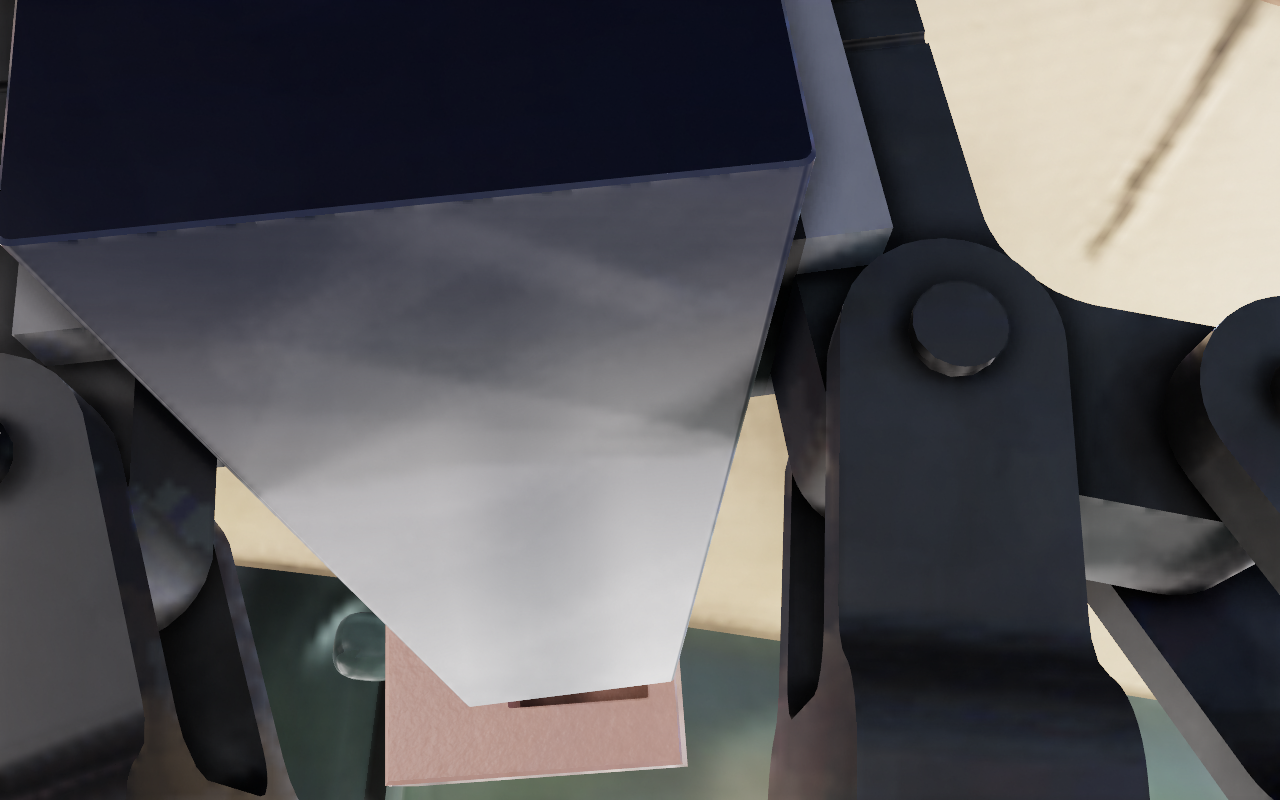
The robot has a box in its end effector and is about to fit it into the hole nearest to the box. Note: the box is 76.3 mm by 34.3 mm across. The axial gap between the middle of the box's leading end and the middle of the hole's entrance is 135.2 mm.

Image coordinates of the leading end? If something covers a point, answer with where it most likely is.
(549, 475)
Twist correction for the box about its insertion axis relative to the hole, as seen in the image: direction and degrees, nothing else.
clockwise 3°
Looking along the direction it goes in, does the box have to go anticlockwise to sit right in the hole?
No
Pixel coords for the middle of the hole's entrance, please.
(570, 558)
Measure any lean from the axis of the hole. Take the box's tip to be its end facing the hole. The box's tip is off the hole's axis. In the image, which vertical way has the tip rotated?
Down
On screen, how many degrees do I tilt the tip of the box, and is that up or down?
3°, up
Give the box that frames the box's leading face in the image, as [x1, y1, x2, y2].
[438, 274, 674, 707]
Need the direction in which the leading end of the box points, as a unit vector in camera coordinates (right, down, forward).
[-0.01, 0.37, 0.93]
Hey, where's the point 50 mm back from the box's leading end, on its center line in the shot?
(526, 362)
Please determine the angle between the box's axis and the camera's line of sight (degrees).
18 degrees
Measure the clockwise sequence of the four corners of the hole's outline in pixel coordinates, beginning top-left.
(499, 430), (629, 419), (648, 697), (507, 708)
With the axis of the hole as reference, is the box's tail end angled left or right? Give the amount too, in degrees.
right, 5 degrees
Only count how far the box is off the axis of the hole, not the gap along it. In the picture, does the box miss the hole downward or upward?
It misses downward in the picture.
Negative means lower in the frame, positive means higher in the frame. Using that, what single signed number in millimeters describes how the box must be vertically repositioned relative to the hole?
+10.8 mm
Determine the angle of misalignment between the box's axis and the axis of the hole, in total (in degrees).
6 degrees
